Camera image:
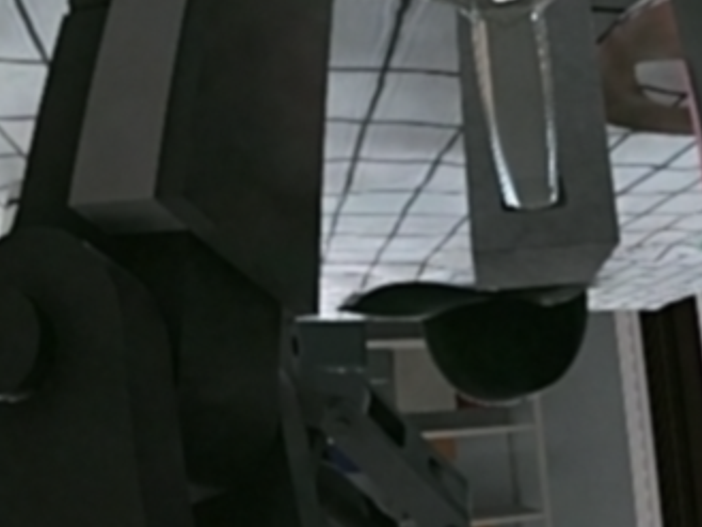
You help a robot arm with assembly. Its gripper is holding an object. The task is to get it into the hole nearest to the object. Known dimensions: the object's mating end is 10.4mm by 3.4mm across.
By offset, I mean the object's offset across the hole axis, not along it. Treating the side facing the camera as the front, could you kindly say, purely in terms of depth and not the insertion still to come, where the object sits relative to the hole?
In front of it
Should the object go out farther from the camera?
Yes
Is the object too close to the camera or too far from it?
Too close
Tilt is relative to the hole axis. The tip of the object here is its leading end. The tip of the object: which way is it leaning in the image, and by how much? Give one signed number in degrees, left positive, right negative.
-5°
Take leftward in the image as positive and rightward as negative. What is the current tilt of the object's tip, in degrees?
-5°
